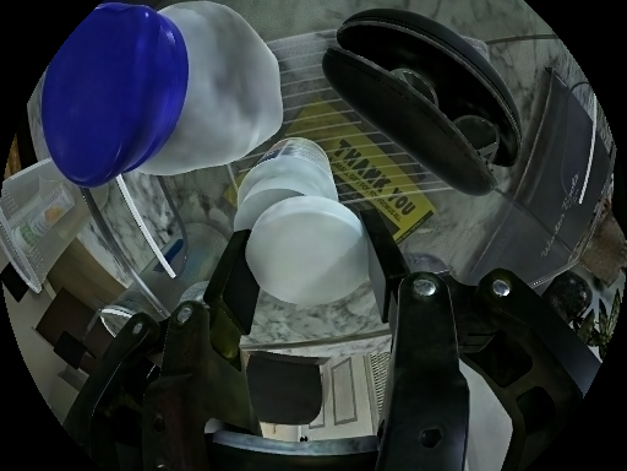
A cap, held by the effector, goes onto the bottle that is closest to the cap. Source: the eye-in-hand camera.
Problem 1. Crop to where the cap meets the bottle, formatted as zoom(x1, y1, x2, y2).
zoom(150, 110, 400, 360)
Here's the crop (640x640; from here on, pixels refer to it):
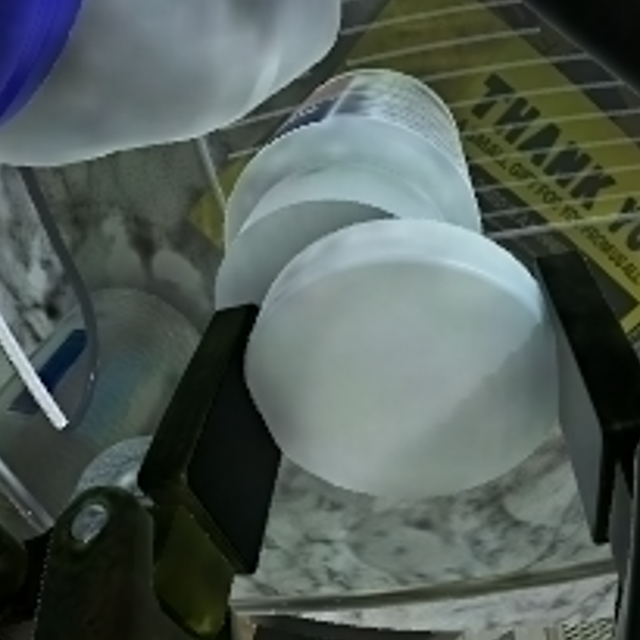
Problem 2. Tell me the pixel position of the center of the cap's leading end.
(405,354)
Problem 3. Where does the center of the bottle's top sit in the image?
(335,319)
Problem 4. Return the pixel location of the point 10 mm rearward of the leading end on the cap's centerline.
(404,398)
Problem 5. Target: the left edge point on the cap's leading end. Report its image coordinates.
(258,337)
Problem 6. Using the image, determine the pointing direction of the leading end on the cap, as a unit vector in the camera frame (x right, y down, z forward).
[0.01, -0.58, 0.82]
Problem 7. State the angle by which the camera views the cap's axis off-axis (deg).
39 degrees
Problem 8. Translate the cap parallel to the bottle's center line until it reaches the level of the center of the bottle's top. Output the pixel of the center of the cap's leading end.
(406,337)
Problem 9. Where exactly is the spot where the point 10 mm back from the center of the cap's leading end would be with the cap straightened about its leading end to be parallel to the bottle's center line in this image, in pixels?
(405,398)
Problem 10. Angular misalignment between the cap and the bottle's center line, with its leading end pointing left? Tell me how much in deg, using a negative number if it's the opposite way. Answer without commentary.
-1
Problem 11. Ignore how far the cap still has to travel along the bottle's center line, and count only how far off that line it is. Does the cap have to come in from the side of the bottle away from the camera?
Yes
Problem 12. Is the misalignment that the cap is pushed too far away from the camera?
Yes
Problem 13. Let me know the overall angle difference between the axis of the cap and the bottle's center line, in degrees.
1 degree
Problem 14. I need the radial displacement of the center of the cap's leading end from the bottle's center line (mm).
11.8 mm
